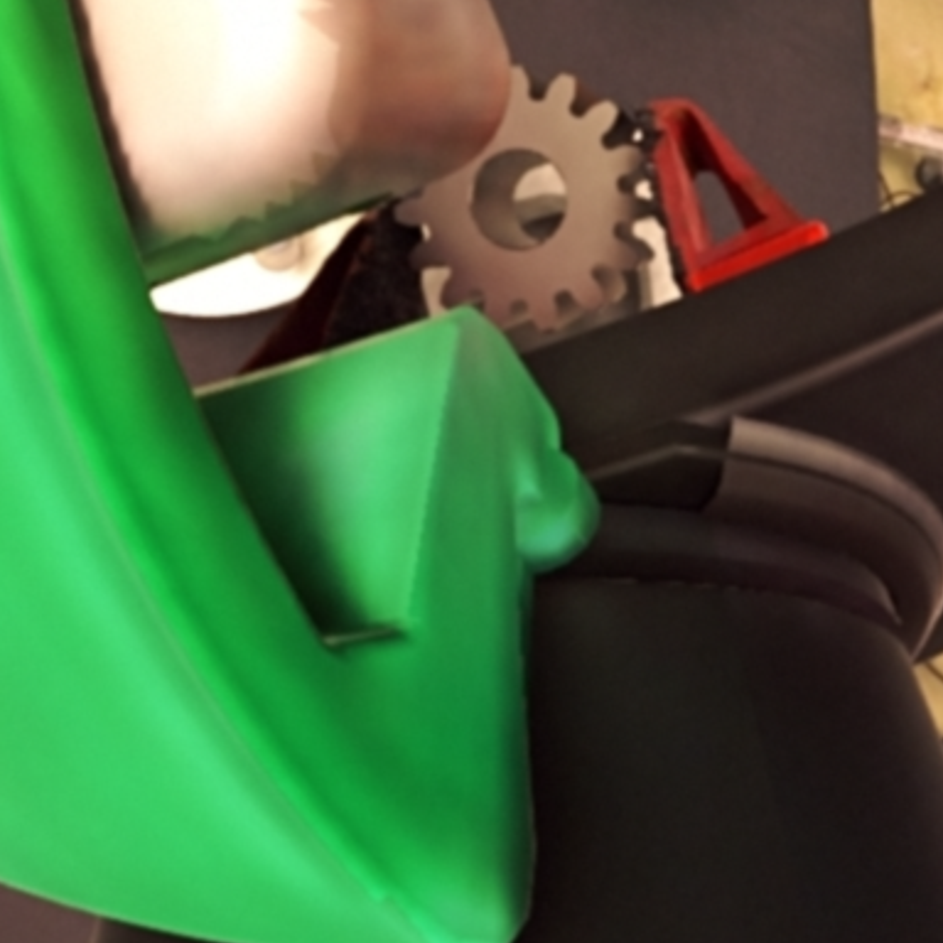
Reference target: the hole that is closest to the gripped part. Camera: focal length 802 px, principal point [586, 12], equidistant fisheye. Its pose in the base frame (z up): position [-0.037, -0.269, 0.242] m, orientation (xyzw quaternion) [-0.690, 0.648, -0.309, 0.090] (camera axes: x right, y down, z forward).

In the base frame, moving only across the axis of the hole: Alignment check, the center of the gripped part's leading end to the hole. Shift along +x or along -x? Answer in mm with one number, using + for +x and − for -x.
-14.7

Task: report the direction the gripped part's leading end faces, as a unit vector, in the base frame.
[0.29, -0.47, -0.83]

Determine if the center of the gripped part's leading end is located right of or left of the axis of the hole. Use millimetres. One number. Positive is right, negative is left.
+11.9

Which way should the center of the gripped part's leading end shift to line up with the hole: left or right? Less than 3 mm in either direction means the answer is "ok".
left

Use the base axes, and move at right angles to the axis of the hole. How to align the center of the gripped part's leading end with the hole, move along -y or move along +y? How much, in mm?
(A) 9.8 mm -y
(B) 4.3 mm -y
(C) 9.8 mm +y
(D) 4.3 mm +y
C

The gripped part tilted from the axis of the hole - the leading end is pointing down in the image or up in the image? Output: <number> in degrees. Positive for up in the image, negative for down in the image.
+6

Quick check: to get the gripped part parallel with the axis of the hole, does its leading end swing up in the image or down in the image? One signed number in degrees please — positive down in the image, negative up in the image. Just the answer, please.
+6

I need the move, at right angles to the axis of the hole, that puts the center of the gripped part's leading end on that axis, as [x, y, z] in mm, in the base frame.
[-14.7, 9.8, -8.9]

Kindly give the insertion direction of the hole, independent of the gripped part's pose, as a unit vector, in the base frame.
[0.18, -0.50, -0.85]

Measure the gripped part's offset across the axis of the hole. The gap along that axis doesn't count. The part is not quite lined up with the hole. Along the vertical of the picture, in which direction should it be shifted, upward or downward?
Downward
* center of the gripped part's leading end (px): [553, 203]
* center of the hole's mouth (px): [548, 295]
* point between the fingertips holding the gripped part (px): [537, 184]
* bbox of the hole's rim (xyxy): [461, 206, 640, 385]
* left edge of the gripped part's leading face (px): [445, 205]
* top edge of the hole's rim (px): [549, 204]
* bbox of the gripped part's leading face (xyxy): [446, 91, 667, 315]
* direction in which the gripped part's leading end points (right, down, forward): [0.18, 0.26, 0.95]

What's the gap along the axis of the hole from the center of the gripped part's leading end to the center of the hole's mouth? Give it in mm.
Hard to tell when looking along the axis: roughly 35 to 56 mm. A look from the side would settle it.
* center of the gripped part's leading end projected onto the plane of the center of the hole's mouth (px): [598, 228]
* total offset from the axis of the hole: 19.9 mm
